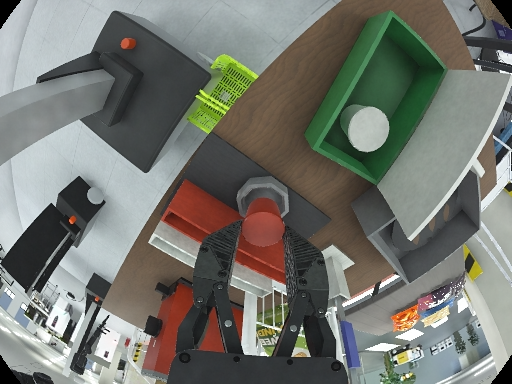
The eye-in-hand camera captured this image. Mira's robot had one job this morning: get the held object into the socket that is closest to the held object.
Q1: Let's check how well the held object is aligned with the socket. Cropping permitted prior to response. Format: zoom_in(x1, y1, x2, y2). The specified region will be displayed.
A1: zoom_in(190, 160, 290, 260)
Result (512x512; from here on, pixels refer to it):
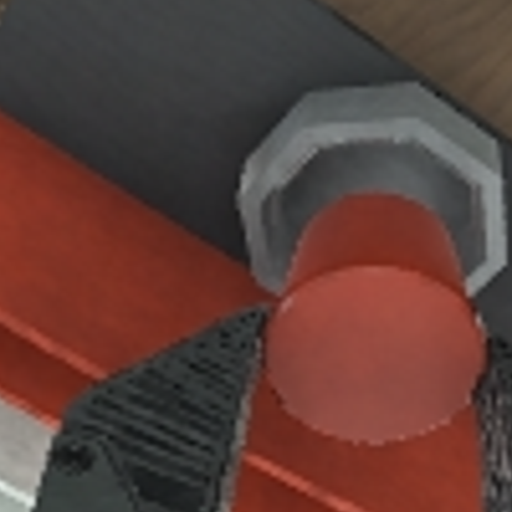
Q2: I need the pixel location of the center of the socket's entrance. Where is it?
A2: [375, 233]
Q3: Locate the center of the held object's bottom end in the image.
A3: [376, 259]
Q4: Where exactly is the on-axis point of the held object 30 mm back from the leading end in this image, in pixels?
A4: [374, 349]
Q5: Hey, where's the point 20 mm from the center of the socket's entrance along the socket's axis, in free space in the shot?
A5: [373, 296]
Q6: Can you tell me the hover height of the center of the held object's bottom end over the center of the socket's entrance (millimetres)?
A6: 6 mm
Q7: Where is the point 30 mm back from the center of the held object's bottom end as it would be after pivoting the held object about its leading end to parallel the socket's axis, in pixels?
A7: [373, 361]
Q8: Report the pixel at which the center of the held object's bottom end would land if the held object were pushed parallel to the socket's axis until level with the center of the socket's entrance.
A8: [376, 240]
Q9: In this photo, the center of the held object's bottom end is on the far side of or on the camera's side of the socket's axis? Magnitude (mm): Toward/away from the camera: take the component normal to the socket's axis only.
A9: Far side, 2 mm
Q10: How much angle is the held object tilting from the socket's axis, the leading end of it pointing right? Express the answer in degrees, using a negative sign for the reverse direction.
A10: 0
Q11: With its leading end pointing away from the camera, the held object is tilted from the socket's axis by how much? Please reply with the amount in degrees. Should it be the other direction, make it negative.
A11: 5
